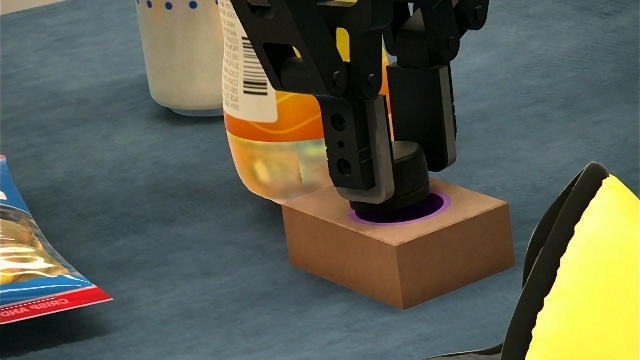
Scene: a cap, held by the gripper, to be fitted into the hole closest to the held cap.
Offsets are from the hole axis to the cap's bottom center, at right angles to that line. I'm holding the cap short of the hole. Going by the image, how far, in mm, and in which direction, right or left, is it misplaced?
2.7 mm, left
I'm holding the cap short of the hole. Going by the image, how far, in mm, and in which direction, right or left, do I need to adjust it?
2.7 mm, right
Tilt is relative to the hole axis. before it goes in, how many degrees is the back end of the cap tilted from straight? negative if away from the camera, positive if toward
-3°
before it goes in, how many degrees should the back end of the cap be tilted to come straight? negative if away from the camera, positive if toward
+3°
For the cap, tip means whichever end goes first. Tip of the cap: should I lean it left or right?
Left.
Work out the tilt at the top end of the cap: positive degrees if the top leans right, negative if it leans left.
-4°
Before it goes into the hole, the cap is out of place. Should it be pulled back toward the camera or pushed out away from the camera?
Pulled back
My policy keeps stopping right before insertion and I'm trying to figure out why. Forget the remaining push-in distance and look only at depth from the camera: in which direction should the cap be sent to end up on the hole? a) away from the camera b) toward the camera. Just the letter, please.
b
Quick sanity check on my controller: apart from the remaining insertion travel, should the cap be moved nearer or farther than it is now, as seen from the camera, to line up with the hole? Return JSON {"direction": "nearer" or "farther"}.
{"direction": "nearer"}
